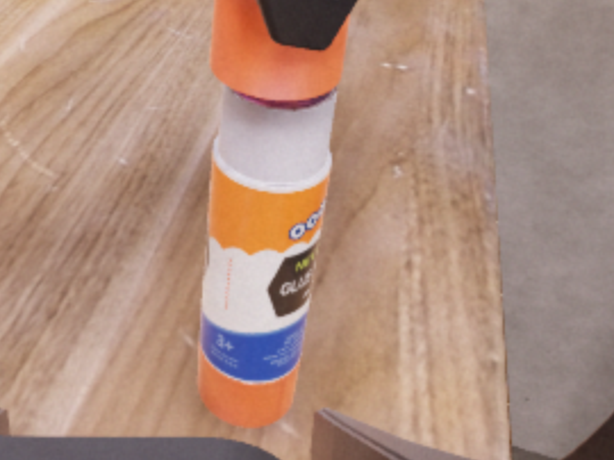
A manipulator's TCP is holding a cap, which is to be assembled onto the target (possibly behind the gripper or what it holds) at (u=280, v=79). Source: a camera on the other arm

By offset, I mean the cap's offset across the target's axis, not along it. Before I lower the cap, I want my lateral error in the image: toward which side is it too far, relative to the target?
The left.
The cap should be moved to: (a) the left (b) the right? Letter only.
b
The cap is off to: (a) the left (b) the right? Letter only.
a
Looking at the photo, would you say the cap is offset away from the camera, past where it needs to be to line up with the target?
No
